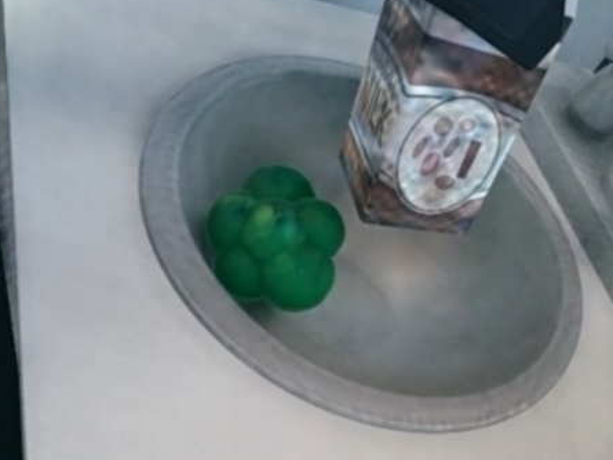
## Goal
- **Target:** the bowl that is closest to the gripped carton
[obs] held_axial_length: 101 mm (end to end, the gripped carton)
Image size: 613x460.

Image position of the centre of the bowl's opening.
(396, 211)

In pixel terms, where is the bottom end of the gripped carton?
(401, 194)

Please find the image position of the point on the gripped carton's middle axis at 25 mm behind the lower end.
(427, 128)

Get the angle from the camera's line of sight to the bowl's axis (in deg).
49.5

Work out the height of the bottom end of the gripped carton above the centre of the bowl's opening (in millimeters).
7

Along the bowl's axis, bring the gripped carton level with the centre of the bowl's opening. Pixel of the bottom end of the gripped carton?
(393, 207)

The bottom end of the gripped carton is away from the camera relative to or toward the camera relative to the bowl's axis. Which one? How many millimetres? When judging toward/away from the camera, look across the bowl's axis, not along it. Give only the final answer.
1 mm away

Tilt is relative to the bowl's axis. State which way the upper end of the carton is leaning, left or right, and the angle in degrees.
Left, 8.8 degrees

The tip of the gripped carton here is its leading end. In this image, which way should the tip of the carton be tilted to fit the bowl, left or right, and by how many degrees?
Left, 8.8 degrees

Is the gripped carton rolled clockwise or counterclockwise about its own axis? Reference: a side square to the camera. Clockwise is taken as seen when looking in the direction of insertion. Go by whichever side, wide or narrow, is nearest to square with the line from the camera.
Counterclockwise

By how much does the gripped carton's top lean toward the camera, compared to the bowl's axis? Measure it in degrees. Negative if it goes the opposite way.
-9.0

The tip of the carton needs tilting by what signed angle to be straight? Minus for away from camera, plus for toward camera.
-9.0°

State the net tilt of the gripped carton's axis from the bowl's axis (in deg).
12.6
